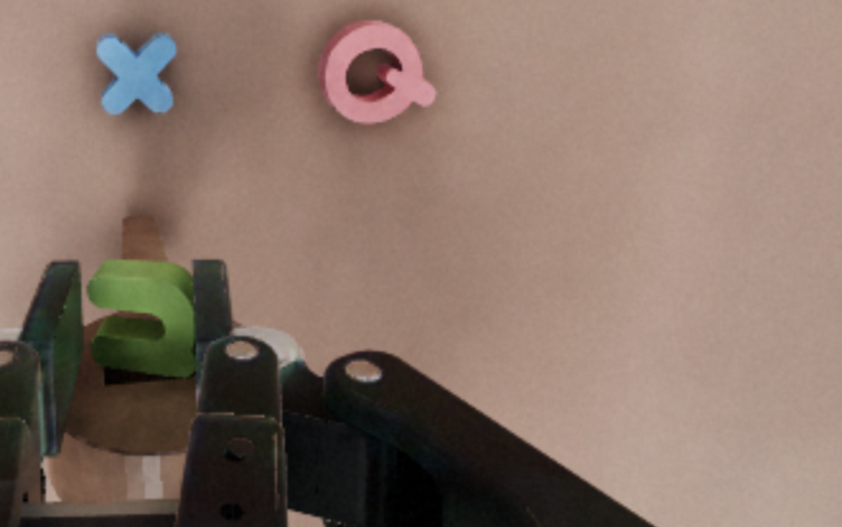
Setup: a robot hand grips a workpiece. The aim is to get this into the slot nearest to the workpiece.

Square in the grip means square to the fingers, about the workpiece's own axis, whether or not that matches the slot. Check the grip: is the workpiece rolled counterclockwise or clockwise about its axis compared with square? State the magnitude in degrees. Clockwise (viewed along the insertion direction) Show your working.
Across its leading end, its midline runs from (106, 360) to (197, 367)
Square in the fingers, that would run from (103, 367) to (198, 360)
So it's rolled about 14° clockwise
=> Clockwise, 14°
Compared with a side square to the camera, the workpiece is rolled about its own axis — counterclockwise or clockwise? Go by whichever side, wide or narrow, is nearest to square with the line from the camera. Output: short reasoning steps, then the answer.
Across its leading end, its midline runs from (106, 360) to (197, 367)
Square to the camera, that would run from (103, 369) to (198, 358)
So it's rolled about 18° clockwise
=> Clockwise
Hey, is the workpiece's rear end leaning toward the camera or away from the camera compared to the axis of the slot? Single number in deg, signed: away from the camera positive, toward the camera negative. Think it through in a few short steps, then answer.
Leading end at (151, 363)
20 mm back along its center line: (144, 282)
If it were straight, that would be at (147, 283)
The difference has a component of 1.1 px away from the camera
At about 2.35 px/mm, that's 1.1 / 2.35 = 0.5 mm
Its rear end leans asin(0.5 / 20) = 1° that way, so its leading end points toward the camera
=> +1
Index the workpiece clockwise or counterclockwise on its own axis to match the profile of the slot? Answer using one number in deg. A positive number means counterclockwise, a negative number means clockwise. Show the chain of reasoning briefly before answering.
Across its leading end, its midline runs from (106, 360) to (197, 367)
Matched to the slot, that would run from (103, 369) to (198, 358)
So it's rolled about 19° clockwise
=> +19
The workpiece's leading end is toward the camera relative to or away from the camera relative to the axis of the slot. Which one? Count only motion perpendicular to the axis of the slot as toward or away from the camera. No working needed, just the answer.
Toward
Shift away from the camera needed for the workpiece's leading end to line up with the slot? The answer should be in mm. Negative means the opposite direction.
+1.7
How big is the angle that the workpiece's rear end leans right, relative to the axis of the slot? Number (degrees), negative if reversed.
-2
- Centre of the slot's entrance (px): (158, 367)
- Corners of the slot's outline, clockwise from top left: (102, 360), (210, 350), (216, 375), (102, 386)
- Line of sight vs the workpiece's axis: 56°
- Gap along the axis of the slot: 2.4 mm
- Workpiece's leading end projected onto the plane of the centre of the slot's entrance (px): (151, 373)
